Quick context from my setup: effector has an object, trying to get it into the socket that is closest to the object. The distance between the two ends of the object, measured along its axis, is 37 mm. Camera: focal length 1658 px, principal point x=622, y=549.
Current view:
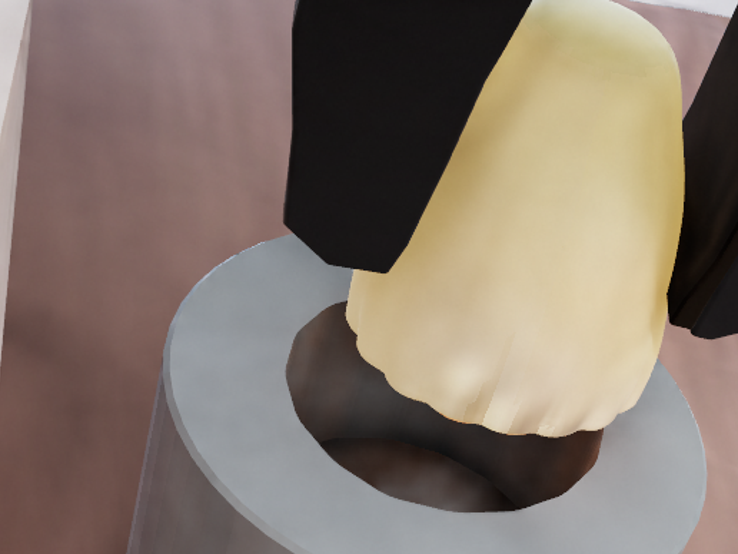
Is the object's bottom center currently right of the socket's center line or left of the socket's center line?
Right
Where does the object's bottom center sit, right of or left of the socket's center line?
Right
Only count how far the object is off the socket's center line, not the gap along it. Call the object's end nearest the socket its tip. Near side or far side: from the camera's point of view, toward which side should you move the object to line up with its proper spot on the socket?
Near side
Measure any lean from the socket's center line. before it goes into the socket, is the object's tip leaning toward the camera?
yes
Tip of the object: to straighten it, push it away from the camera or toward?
Away
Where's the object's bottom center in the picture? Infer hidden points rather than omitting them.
x=494, y=350
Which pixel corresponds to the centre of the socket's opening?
x=449, y=398
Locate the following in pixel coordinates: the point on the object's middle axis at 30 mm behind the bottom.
x=585, y=86
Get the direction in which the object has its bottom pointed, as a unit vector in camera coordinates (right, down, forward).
[-0.32, 0.73, 0.60]
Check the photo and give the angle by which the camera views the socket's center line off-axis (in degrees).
50.3 degrees
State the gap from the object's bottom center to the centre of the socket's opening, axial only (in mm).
4.1 mm
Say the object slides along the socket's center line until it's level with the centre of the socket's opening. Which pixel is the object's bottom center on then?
x=484, y=380
